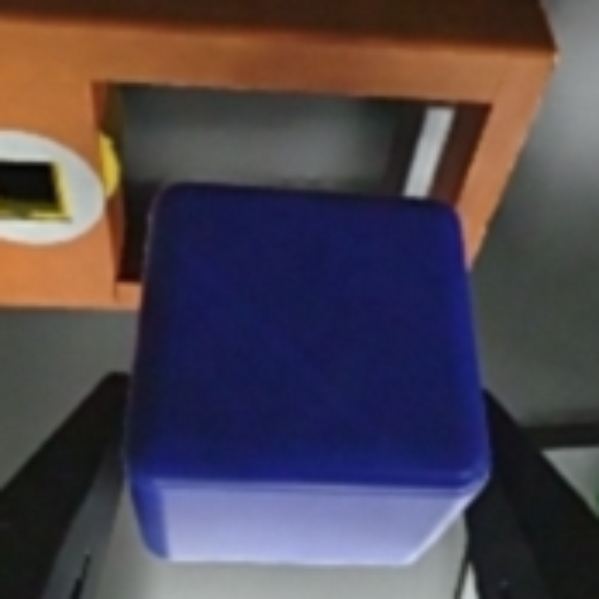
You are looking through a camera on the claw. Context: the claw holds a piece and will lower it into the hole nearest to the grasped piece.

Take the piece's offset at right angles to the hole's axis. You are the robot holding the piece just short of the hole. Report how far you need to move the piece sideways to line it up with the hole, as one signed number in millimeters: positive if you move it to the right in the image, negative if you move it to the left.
-2 mm

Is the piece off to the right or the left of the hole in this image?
The right

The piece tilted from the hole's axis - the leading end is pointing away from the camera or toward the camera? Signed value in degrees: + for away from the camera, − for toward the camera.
-5

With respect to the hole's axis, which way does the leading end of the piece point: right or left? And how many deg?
2 degrees right
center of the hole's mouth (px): (281, 203)
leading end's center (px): (297, 259)
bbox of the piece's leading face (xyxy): [160, 171, 458, 325]
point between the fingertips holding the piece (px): (293, 387)
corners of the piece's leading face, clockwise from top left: (160, 171), (458, 190), (400, 325), (169, 314)
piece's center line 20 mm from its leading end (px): (297, 381)
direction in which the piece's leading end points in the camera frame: [0.00, -0.85, 0.52]
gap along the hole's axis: 11 mm
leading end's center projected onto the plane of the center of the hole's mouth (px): (295, 202)
